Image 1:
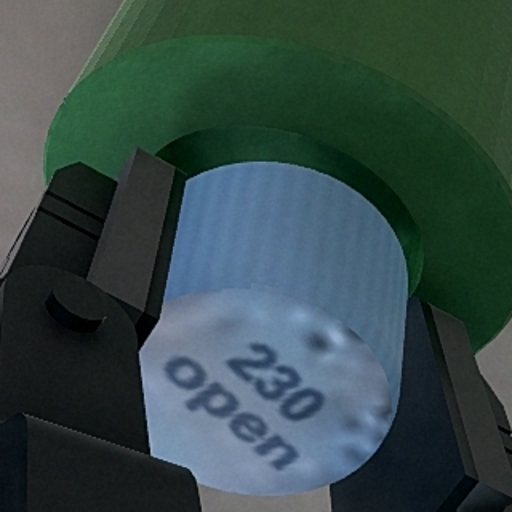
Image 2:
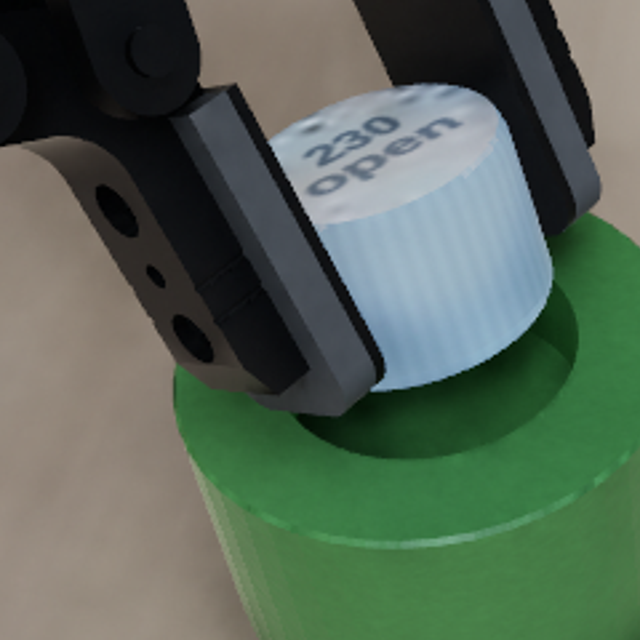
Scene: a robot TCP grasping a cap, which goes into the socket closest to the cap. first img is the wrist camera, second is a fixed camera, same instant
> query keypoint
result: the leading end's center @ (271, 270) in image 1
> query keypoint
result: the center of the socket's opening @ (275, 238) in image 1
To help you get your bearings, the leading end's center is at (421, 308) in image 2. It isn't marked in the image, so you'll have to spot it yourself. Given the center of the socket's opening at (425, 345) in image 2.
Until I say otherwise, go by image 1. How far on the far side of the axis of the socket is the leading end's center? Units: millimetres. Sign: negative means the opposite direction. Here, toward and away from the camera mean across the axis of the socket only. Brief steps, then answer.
Image 1: leading end at (271, 270), socket at (275, 238)
Image 2: leading end at (421, 308), socket at (425, 345)
Let g be the gap along the axis, d the offset away from image 1's camera, and s the offset to the right in image 1
s ≈ 0.9 mm
In image 1 it looks 3.9 mm out along the axis: 0.76 g + 0.65 d = 3.9
In image 2 it looks 4.5 mm out along the axis: 0.73 g - 0.37 d + 0.58 s = 4.5
Solving: g = 5.3 mm, d = -0.2 mm
Final answer: -0.2
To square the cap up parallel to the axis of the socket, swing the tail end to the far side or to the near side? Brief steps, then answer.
Leading end at (271, 270)
20 mm back along its center line: (251, 384)
If it were straight, that would be at (226, 401)
The difference has a component of 20.3 px to the near side
At about 4.94 px/mm, that's 20.3 / 4.94 = 4.1 mm
Its tail end leans asin(4.1 / 20) = 12° that way, so its leading end points to the far side
Final answer: Far side
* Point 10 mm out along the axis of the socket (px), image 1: (254, 297)
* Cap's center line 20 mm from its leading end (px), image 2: (372, 167)
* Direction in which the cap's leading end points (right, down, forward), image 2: [0.24, 0.76, 0.61]
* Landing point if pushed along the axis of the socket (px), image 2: (427, 339)
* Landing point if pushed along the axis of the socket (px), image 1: (282, 239)
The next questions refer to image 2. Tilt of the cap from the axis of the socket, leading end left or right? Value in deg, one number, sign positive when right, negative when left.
7
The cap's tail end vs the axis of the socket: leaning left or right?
Left
